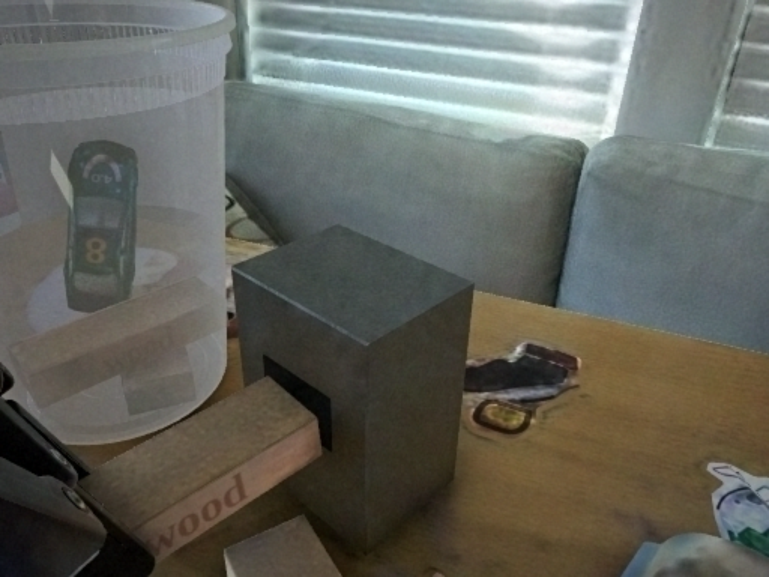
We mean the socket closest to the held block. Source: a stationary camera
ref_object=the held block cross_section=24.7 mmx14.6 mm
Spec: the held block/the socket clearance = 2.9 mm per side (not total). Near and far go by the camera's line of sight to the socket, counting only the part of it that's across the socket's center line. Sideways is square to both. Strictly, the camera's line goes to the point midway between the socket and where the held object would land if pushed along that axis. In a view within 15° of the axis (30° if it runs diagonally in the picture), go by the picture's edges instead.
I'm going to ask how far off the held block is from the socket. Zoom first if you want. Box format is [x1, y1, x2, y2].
[110, 227, 460, 577]
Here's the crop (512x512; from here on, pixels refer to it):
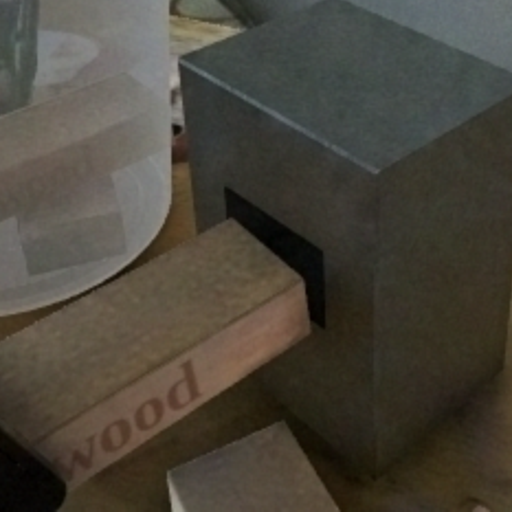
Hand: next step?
Tilt the held block's rear end 7 degrees toward the camera, pivoting on its leading end. Move the held block 3 mm up in the image and 4 mm away from the camera. Then push it straight in.
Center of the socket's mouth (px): [273, 256]
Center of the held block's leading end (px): [271, 273]
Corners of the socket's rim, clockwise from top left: [223, 184], [323, 251], [325, 331], [230, 260]
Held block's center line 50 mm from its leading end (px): [24, 419]
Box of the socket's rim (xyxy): [223, 184, 325, 331]
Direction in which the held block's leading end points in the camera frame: [0.75, -0.38, 0.54]
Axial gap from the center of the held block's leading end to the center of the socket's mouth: 5 mm
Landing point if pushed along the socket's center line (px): [289, 262]
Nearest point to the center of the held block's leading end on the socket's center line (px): [255, 267]
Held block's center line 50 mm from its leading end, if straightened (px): [32, 420]
